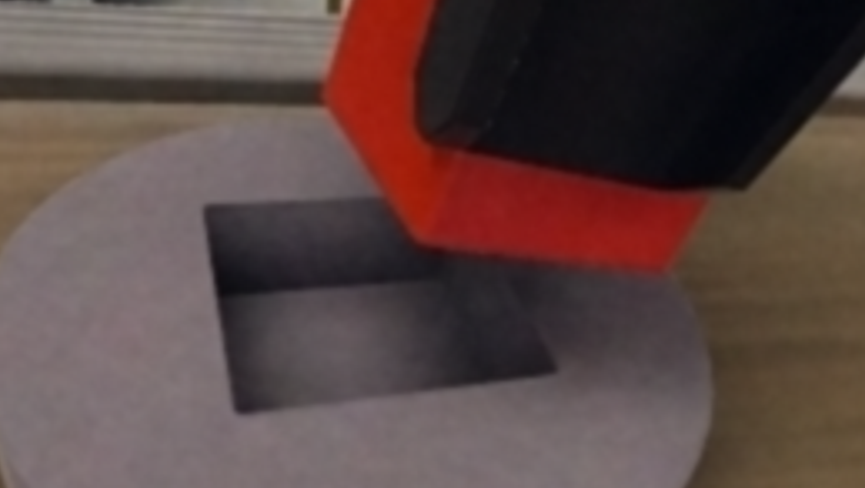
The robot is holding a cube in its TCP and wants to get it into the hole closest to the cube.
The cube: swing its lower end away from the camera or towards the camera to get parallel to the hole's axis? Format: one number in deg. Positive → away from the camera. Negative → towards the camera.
10

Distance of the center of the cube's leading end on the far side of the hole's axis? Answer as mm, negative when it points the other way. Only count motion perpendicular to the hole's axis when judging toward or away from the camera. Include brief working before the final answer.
Lower end at [485, 184], hole at [368, 283]
Gap along the axis ≈ 9.9 mm
Pushed straight in, it lands at [468, 259]
Its miss has a component of 40.6 px away from the camera
Scale that way ≈ 5.69 px/mm
Offset = 40.6 / 5.69 = 7.1 mm
So: 7.1

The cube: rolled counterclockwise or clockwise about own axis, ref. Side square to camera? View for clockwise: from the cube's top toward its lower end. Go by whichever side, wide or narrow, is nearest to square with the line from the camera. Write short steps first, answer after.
Across its lower end, its midline runs from [359, 163] to [590, 202]
Square to the camera, that would run from [358, 129] to [612, 240]
So it's rolled about 36° counterclockwise
So: counterclockwise

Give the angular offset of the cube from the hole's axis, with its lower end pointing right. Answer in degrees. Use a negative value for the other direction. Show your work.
Lower end at [485, 184]
10 mm back along its center line: [524, 96]
If it were straight, that would be at [505, 96]
The difference has a component of 19.9 px right
At about 10.3 px/mm, that's 19.9 / 10.3 = 1.9 mm
Its top leans asin(1.9 / 10) = 11° that way, so its lower end points left
So: -11

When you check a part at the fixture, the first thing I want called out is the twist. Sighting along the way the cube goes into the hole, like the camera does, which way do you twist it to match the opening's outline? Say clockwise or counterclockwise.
clockwise

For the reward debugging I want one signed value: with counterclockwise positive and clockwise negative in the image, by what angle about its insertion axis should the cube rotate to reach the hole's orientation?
-4°
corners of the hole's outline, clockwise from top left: [201, 204], [458, 193], [561, 373], [234, 415]
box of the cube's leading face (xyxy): [317, 99, 666, 277]
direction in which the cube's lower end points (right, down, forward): [-0.35, 0.81, 0.47]
